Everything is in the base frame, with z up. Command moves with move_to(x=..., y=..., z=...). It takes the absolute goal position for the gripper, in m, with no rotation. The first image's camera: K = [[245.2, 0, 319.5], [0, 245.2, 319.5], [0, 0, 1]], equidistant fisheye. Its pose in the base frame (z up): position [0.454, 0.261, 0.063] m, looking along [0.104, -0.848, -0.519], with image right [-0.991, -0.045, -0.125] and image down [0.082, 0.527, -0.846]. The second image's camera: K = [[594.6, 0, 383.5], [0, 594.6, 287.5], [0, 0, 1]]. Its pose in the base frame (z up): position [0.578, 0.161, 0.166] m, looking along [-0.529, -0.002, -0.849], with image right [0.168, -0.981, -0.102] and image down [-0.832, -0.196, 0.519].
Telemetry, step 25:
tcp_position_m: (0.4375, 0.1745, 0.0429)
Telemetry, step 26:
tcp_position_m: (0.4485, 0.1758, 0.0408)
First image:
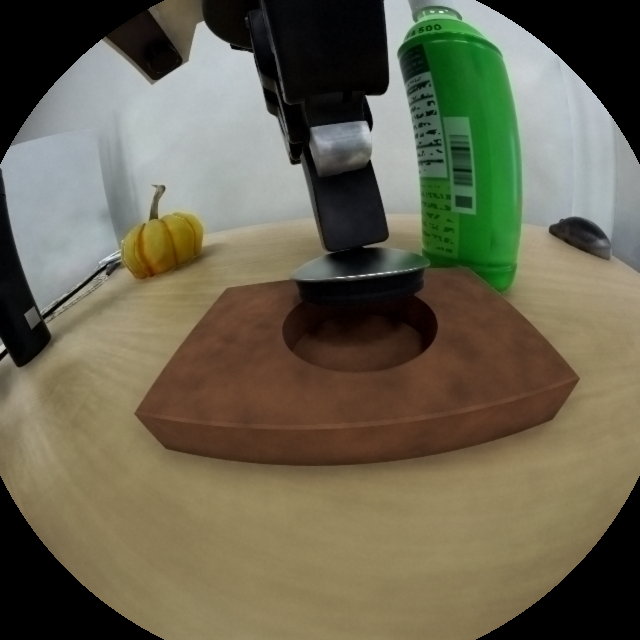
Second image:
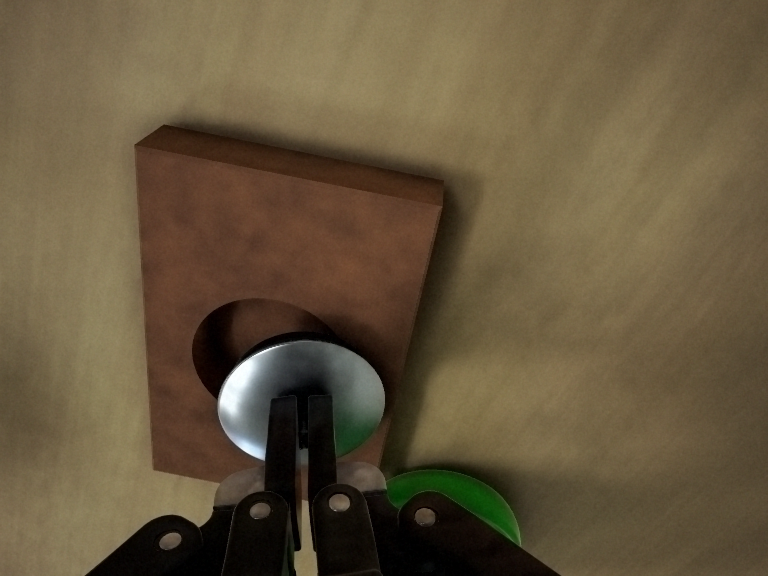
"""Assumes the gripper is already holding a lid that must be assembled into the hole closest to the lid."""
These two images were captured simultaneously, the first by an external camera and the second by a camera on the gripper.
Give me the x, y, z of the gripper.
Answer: (0.4485, 0.1758, 0.0408)
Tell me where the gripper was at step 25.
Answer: (0.4375, 0.1745, 0.0429)
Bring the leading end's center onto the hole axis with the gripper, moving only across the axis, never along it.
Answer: move_to(x=0.4507, y=0.1875, z=0.0408)
